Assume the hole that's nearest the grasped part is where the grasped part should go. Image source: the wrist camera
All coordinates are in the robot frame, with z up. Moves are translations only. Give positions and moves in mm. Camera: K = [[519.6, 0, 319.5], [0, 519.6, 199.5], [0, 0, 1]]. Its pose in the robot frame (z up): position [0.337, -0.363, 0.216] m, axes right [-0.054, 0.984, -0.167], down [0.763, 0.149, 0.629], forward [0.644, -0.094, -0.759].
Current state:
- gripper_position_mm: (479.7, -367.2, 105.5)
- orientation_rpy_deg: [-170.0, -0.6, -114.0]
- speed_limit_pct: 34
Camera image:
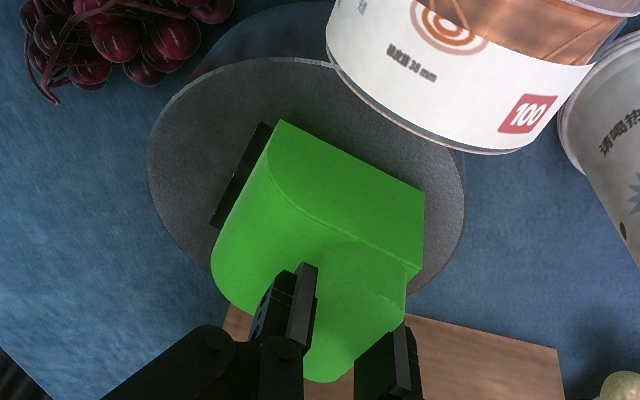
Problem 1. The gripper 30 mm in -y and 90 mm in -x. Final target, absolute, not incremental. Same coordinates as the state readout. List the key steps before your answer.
Now at (479.7, -367.2, 105.5)
Move by (-90.0, -30.0, 0.0)
x: 479.7 - 90.0 = 389.7
y: -367.2 - 30.0 = -397.2
z: 105.5 + 0.0 = 105.5
Final answer: (389.7, -397.2, 105.5)
